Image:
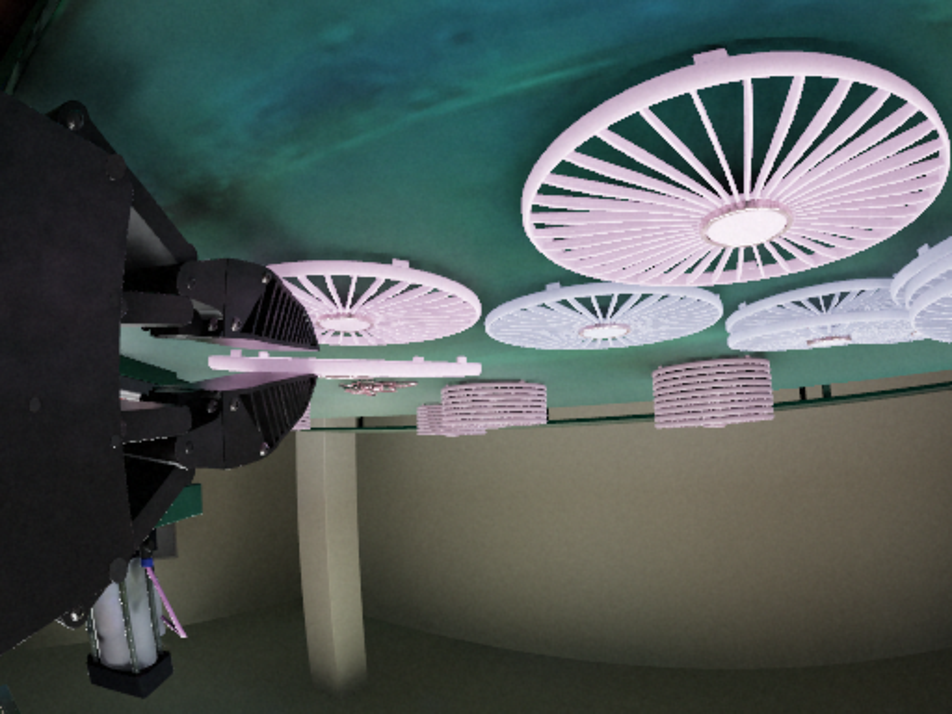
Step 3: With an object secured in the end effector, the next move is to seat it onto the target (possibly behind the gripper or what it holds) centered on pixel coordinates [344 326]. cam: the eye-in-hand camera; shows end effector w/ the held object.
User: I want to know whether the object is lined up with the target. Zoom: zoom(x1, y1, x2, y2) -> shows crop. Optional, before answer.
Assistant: zoom(160, 210, 470, 520)
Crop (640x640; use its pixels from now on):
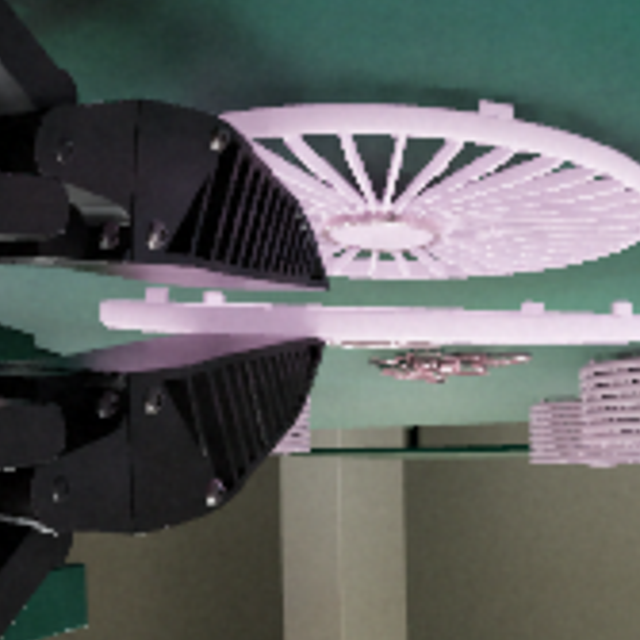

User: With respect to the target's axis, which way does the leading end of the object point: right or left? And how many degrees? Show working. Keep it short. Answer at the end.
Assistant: Leading end at (381, 296)
10 mm back along its center line: (380, 336)
If it were straight, that would be at (380, 336)
The difference has a component of 0.1 px left
At about 3.93 px/mm, that's 0.1 / 3.93 = 0.0 mm
Its back end leans asin(0.0 / 10) = 0° that way
Final answer: 0 degrees

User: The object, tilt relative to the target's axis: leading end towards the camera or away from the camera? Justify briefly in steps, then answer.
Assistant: If it were straight, the object would be seen about 80° from end-on
It's seen about 90° from end-on
Its back end leans 90 - 80 = 10° away from the camera, so its leading end points towards the camera
Final answer: towards
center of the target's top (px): (380, 239)
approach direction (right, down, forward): [-0.02, -0.99, 0.17]
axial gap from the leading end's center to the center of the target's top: 14.3 mm
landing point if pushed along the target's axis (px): (383, 241)
